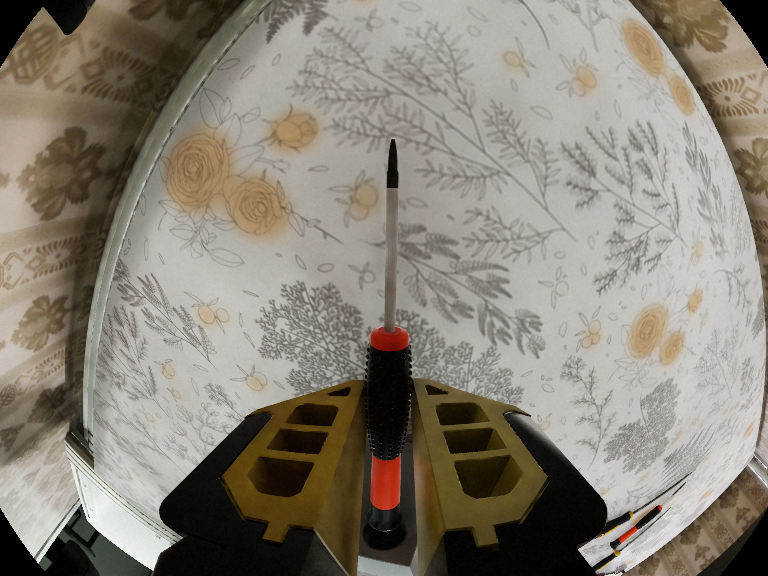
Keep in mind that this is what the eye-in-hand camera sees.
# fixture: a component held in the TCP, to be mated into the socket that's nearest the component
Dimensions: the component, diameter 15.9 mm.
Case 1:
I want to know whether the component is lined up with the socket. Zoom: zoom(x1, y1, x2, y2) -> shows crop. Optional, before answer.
zoom(290, 436, 430, 576)
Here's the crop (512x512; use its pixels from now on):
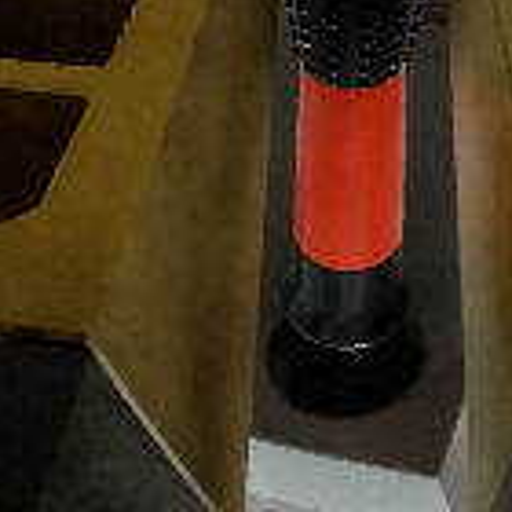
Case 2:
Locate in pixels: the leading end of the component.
(345, 300)
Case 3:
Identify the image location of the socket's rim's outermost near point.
(370, 413)
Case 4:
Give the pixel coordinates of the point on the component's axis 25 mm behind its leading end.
(349, 190)
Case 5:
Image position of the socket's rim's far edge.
(321, 292)
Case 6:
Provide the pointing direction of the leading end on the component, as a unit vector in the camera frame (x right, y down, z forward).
[-0.01, 0.96, 0.28]
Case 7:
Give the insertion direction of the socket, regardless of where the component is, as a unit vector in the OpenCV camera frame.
[0.17, 0.94, 0.29]
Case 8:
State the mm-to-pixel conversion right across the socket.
8.3
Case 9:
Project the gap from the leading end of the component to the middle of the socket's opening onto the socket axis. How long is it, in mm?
2.4 mm
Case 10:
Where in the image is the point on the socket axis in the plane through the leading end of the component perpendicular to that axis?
(341, 342)
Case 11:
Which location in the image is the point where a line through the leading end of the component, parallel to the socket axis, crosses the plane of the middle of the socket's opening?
(349, 309)
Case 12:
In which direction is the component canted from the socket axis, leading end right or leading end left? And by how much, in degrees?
10 degrees left
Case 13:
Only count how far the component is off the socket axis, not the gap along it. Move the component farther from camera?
No
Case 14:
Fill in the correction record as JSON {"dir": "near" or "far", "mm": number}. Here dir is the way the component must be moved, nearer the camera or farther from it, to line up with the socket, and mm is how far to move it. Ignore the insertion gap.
{"dir": "near", "mm": 5.9}
